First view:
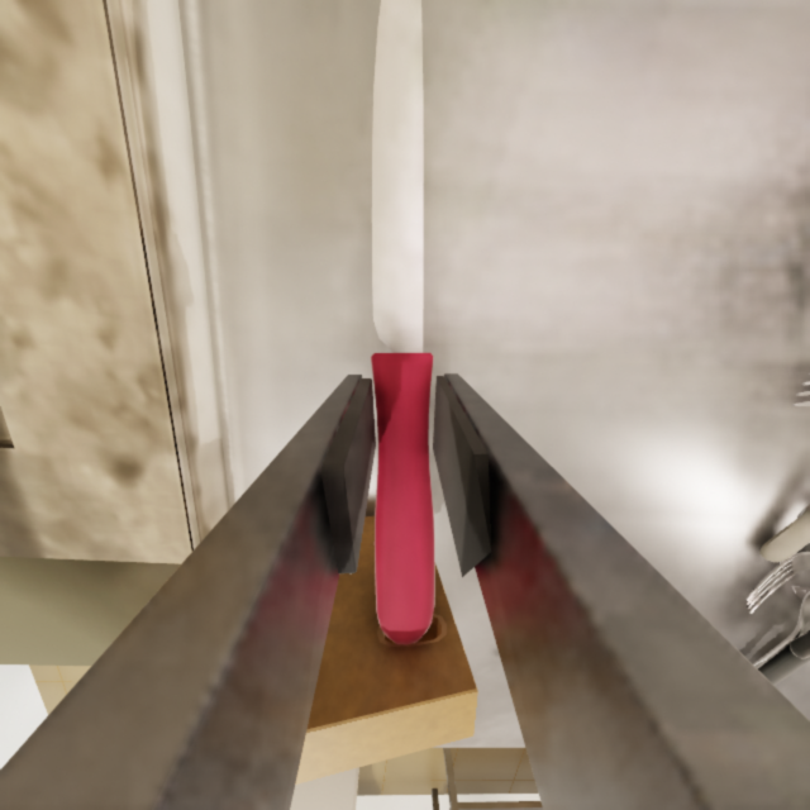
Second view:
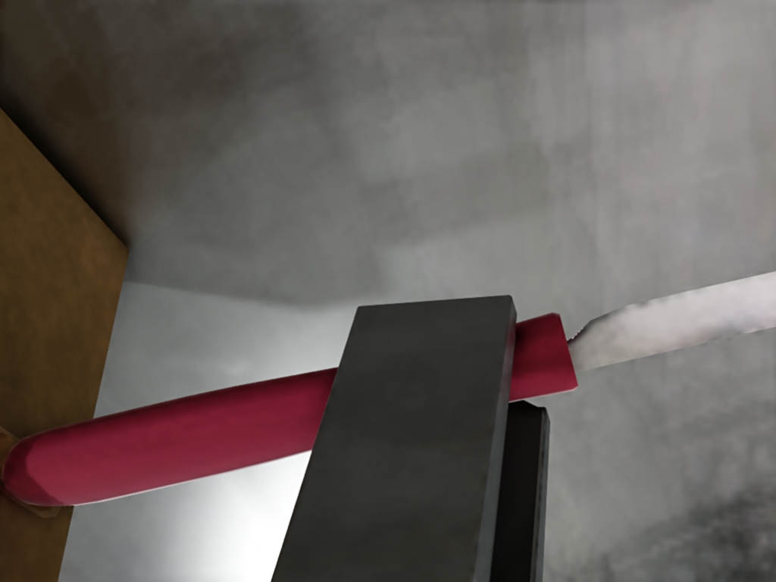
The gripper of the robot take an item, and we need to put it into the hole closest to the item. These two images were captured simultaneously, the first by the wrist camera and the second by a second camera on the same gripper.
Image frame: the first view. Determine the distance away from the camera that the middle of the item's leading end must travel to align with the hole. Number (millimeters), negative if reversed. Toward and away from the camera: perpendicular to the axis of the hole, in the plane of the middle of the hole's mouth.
4

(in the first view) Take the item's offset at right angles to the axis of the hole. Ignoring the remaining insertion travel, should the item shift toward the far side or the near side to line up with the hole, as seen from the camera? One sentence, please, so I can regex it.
It should shift toward the far side.

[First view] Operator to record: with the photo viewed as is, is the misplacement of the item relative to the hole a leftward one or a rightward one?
Leftward

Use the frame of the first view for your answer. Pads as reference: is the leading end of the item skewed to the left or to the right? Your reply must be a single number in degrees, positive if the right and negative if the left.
0
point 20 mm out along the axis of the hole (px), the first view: (412, 586)
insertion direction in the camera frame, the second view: [-0.95, 0.19, 0.24]
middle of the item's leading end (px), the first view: (406, 638)

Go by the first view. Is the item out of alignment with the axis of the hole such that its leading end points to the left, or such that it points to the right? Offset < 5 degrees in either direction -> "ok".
ok
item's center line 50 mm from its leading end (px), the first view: (405, 511)
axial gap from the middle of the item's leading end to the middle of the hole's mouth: 1 mm
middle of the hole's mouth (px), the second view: (21, 472)
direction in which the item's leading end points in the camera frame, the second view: [-0.95, 0.24, 0.19]
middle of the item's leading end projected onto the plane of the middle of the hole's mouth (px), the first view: (406, 640)

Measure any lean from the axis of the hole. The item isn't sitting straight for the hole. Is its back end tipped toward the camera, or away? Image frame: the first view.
Away
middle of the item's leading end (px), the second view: (11, 482)
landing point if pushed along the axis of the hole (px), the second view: (6, 482)
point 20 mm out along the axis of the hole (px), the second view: (117, 456)
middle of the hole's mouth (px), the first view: (412, 628)
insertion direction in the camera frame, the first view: [0.01, 0.97, 0.25]

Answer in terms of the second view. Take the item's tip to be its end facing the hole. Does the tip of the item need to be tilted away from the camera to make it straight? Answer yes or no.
yes

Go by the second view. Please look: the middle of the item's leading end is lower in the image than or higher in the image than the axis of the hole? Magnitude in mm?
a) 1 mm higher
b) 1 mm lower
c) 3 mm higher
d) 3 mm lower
b
